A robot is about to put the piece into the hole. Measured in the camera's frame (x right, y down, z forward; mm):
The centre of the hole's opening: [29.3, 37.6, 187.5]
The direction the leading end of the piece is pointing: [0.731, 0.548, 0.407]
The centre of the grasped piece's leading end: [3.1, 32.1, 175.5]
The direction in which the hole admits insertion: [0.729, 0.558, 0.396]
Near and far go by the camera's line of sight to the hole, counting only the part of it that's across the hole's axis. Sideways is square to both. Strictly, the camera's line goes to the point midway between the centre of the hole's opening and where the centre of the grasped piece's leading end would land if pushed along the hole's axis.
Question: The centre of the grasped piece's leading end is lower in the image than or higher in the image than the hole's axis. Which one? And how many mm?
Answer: 12 mm lower
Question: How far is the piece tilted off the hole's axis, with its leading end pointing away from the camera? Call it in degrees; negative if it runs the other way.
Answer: 1
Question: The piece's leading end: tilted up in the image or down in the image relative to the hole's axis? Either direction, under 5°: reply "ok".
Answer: ok
